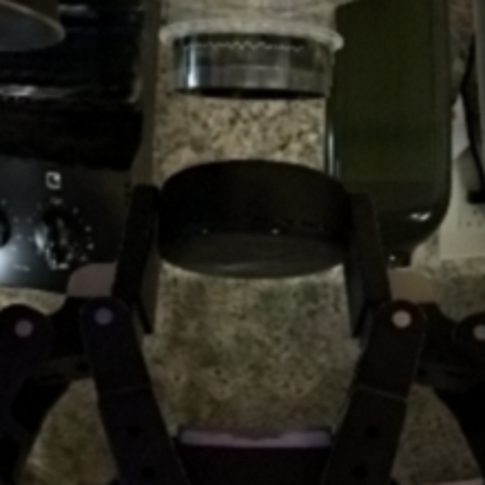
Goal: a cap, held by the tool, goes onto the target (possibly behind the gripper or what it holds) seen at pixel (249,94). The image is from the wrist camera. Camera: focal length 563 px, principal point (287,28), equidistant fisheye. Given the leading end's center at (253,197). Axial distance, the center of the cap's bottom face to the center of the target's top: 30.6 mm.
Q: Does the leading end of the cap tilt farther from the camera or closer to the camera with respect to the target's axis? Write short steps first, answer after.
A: If it were straight, the cap would be seen about 96° from end-on
It's seen about 69° from end-on
Its back end leans 96 - 69 = 27° closer to the camera, so its leading end points farther from the camera
Final answer: Farther
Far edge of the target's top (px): (249,100)
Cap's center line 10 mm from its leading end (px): (253,229)
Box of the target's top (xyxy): [167, 86, 330, 100]
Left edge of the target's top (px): (167,91)
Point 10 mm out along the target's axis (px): (248,127)
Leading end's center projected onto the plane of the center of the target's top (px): (256,94)
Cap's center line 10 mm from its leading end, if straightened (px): (252,230)
